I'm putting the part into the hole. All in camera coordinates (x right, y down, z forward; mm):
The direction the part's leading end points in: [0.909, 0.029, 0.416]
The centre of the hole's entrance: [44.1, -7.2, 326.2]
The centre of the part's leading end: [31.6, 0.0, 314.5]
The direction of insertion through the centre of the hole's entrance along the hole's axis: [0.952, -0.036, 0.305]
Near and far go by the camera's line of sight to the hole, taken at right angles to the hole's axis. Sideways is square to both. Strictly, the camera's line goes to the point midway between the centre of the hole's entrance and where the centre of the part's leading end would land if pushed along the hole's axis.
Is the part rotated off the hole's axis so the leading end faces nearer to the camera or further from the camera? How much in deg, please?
7° further
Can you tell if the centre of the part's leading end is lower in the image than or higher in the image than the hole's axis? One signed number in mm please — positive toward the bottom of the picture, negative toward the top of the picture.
6.7
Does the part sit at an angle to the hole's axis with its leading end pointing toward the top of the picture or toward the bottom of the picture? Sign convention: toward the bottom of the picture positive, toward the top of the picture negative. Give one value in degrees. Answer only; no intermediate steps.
4
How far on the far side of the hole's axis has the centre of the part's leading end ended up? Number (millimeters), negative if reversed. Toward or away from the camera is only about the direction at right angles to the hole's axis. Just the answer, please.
-7.3
